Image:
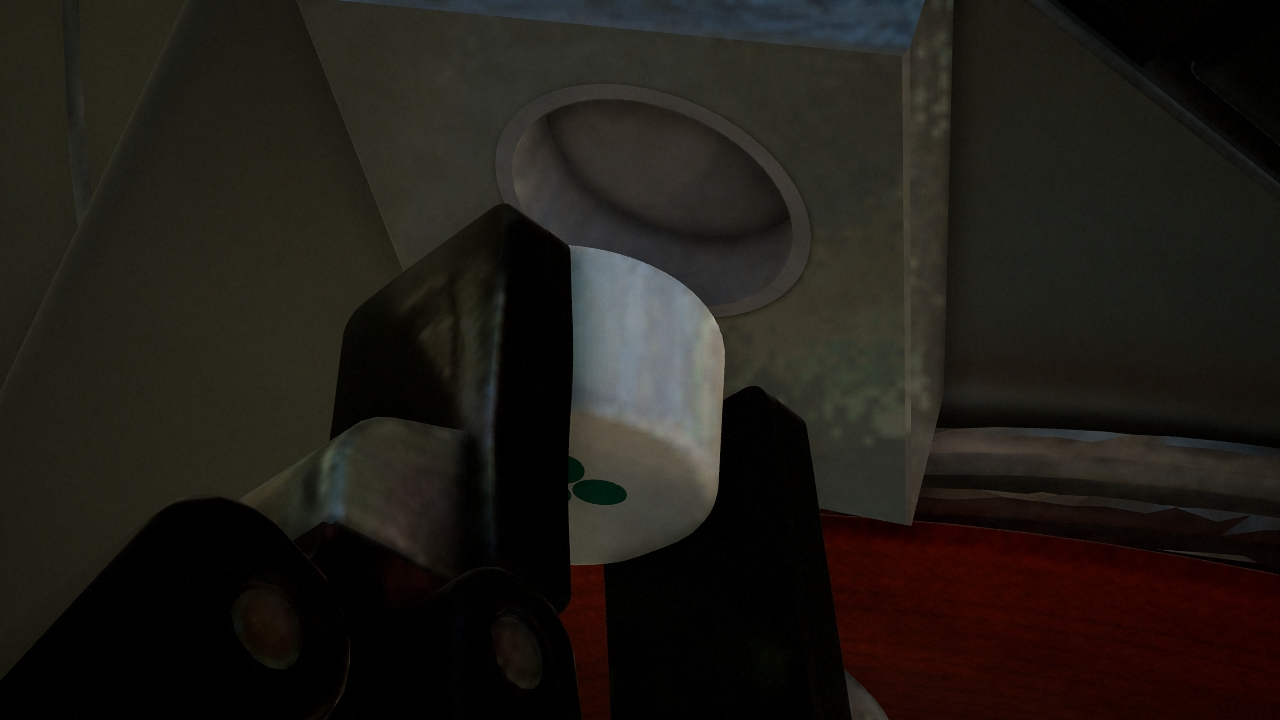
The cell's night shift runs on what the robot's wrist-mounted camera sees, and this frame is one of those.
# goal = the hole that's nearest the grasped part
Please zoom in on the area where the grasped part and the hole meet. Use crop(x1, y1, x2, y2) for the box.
crop(210, 0, 810, 600)
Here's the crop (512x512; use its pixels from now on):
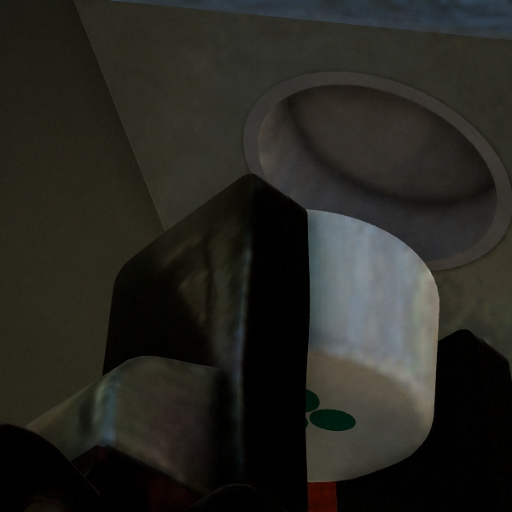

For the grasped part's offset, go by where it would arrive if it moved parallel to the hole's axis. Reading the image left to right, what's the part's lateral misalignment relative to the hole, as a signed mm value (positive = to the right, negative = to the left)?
-2.3 mm

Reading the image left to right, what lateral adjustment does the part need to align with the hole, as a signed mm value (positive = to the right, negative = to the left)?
+2.3 mm

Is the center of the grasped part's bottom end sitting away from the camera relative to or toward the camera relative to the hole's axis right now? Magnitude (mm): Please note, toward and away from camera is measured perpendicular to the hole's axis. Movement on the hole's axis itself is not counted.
2.2 mm toward

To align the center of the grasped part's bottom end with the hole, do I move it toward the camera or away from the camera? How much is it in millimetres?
2.2 mm away

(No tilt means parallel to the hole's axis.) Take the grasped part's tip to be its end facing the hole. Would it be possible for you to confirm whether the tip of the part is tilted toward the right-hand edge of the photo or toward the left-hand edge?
It is tilted toward the left-hand edge.
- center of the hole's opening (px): (375, 179)
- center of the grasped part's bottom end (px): (307, 288)
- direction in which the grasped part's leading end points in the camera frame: [0.06, -0.81, 0.58]
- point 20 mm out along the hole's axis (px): (322, 303)
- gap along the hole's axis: 20.4 mm
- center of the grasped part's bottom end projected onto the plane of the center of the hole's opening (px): (362, 160)
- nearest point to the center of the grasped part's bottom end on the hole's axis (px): (321, 306)
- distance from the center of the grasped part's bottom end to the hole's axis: 3.2 mm
